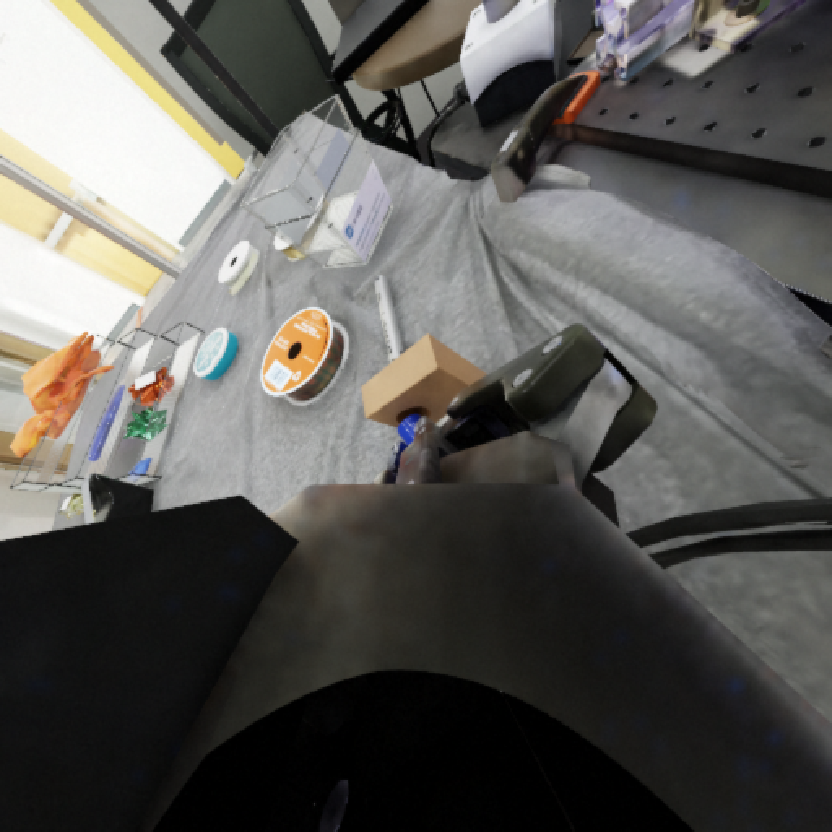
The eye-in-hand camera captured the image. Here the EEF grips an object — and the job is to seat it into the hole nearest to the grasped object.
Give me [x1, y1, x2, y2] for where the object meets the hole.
[320, 300, 490, 470]
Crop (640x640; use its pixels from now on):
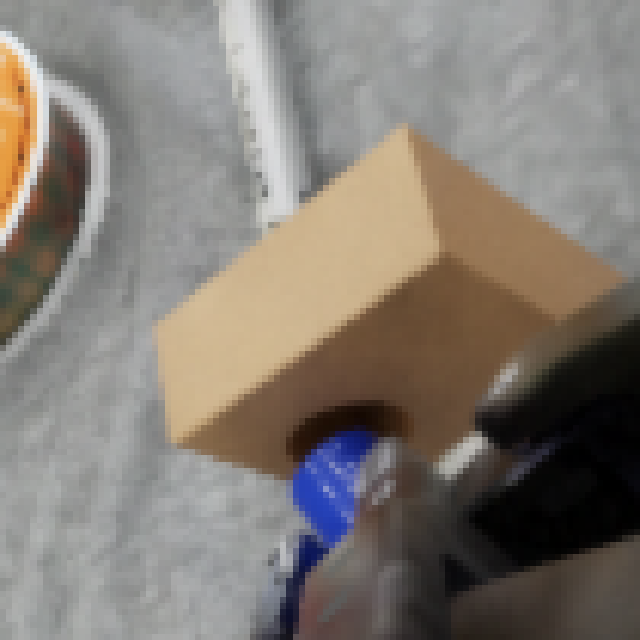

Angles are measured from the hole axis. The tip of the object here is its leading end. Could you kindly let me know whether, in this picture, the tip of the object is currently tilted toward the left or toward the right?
The tip is tilted toward the left.

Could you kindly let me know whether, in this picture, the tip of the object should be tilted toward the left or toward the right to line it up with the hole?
The tip should be tilted toward the right.

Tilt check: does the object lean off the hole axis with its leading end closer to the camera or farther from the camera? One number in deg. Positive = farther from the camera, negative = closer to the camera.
5
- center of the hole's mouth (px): (350, 437)
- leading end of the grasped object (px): (334, 468)
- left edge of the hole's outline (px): (287, 451)
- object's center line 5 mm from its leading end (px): (351, 490)
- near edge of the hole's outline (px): (344, 404)
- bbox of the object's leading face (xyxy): [288, 428, 378, 508]
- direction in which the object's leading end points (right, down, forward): [-0.56, -0.66, 0.50]
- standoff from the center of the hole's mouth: 5.5 mm
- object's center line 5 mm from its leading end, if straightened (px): (340, 497)
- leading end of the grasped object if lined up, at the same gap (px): (357, 467)
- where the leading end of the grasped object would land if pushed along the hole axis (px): (328, 438)
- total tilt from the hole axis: 24°
